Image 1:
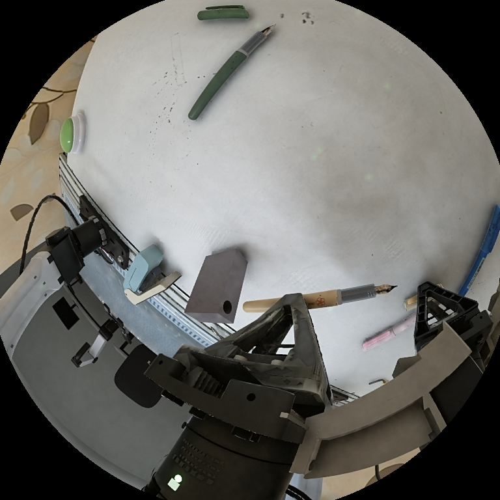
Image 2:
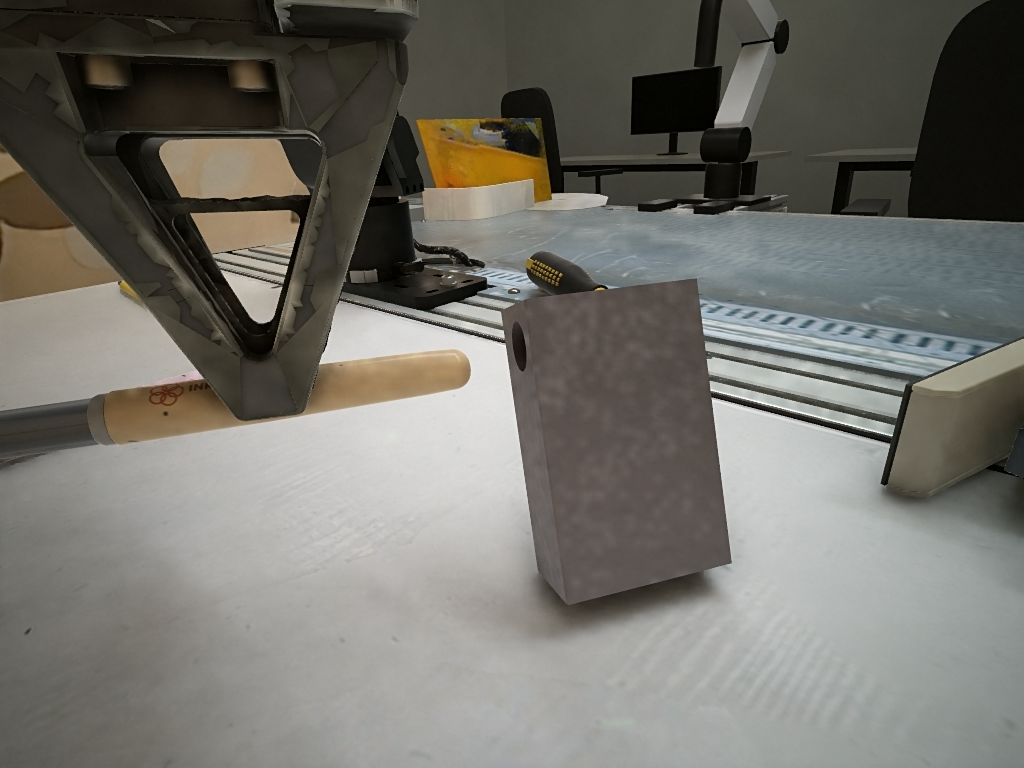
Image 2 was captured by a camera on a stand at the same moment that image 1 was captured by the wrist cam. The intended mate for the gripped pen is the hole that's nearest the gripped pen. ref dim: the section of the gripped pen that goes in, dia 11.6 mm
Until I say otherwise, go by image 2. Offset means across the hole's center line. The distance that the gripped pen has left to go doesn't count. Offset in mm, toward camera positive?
-8.2 mm
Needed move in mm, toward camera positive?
8.2 mm
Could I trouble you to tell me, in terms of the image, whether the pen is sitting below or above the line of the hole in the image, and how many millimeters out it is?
Below, 3.3 mm
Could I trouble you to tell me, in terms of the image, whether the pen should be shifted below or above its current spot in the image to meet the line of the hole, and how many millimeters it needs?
Above, 3.3 mm
